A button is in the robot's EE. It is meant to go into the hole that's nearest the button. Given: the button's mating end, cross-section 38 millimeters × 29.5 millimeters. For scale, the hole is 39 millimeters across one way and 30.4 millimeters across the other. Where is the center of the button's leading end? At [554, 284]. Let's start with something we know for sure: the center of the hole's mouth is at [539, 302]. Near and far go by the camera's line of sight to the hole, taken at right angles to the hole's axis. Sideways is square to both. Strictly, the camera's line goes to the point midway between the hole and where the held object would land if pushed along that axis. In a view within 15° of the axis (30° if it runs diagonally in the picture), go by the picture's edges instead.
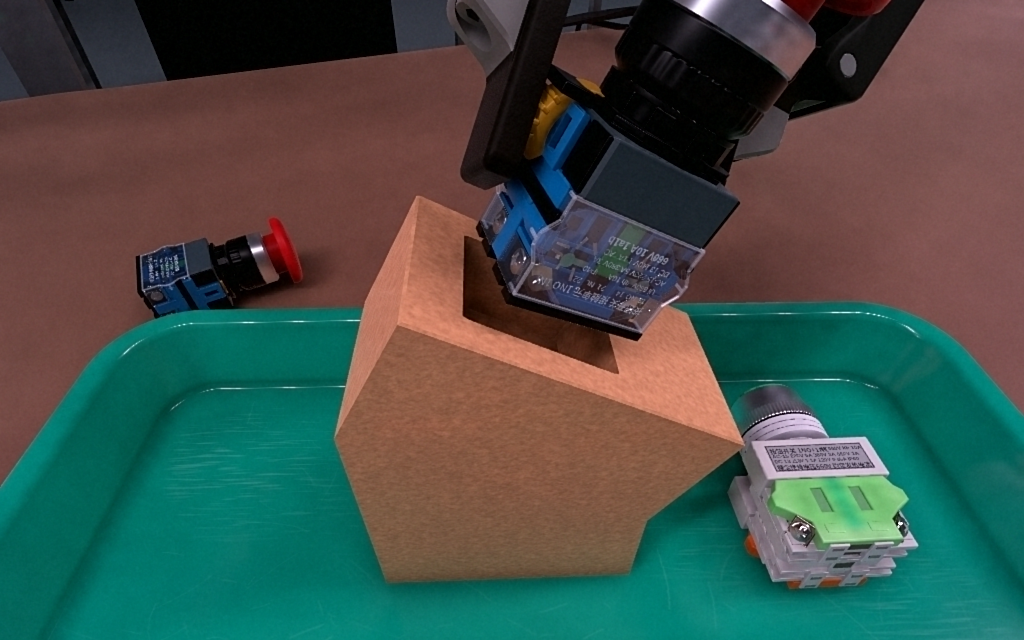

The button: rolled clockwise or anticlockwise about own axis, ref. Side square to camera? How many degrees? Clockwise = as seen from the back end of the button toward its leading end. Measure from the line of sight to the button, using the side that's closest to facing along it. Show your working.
Across its leading end, its midline runs from [488, 262] to [612, 302]
Square to the camera, that would run from [491, 242] to [618, 326]
So it's rolled about 35° anticlockwise
So: anticlockwise, 35 degrees

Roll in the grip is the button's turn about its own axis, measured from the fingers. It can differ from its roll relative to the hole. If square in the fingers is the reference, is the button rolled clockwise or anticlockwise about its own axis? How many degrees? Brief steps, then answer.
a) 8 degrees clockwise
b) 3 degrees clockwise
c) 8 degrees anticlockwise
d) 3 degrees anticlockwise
Across its leading end, its midline runs from [488, 262] to [612, 302]
Square in the fingers, that would run from [486, 256] to [615, 309]
So it's rolled about 8° anticlockwise
So: c

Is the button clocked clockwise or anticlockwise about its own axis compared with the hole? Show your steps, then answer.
Across its leading end, its midline runs from [488, 262] to [612, 302]
Matched to the hole, that would run from [486, 255] to [616, 310]
So it's rolled about 10° anticlockwise
So: anticlockwise

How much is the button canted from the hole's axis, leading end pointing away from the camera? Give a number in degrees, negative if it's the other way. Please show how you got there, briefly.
If it were straight, the button would be seen about 61° from end-on
It's seen about 67° from end-on
Its back end leans 67 - 61 = 6° further from the camera, so its leading end points nearer to the camera
So: -6

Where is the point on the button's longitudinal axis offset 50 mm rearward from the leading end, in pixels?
[693, 73]

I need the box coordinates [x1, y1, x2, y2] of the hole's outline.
[462, 234, 620, 375]

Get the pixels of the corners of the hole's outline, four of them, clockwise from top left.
[464, 234], [597, 291], [620, 375], [462, 317]

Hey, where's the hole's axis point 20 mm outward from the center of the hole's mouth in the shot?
[587, 237]

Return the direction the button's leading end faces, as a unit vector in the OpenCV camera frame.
[-0.47, 0.74, 0.47]

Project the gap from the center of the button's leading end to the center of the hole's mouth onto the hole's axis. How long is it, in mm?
6.2 mm

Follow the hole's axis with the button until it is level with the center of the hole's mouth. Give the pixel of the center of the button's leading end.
[540, 303]

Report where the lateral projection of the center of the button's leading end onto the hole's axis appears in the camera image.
[553, 283]
